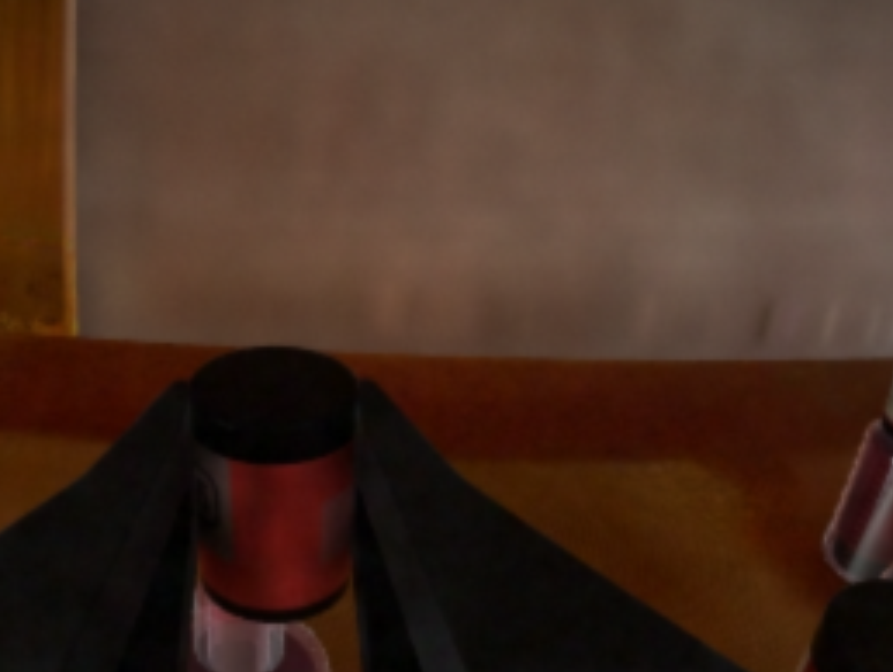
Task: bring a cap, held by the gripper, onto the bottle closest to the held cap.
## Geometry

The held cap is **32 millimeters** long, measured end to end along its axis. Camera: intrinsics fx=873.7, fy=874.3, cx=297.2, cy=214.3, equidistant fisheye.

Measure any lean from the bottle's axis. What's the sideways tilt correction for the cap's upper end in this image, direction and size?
Right, 3°
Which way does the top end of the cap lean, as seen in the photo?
Left
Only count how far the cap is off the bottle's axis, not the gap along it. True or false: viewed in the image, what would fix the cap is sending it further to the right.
False
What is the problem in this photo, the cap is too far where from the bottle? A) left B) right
B
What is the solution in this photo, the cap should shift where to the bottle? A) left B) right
A
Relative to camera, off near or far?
Far
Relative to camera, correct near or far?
Near
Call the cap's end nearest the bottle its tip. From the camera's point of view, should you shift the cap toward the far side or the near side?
The near side
